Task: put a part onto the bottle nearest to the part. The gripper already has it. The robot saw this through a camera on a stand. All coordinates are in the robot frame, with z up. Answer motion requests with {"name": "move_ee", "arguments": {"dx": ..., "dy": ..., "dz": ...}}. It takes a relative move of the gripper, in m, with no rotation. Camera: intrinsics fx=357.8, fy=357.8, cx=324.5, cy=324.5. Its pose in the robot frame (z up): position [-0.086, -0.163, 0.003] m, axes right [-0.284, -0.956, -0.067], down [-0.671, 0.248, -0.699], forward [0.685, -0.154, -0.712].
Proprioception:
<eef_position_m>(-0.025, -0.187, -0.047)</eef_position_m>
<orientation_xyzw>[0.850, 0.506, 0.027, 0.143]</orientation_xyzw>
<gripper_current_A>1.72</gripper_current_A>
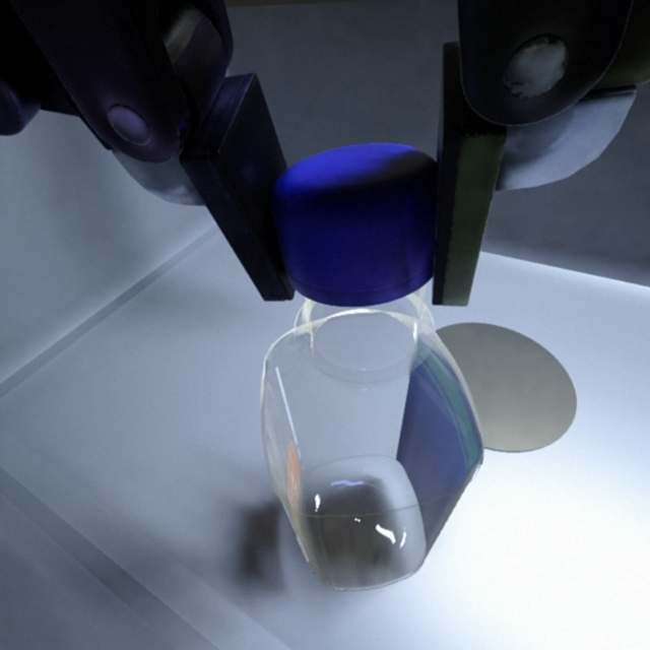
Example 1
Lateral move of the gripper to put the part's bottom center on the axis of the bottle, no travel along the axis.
{"name": "move_ee", "arguments": {"dx": -0.002, "dy": 0.000, "dz": 0.000}}

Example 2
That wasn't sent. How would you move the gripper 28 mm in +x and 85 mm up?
{"name": "move_ee", "arguments": {"dx": 0.028, "dy": 0.000, "dz": 0.085}}

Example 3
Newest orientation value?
[0.850, 0.506, 0.027, 0.143]
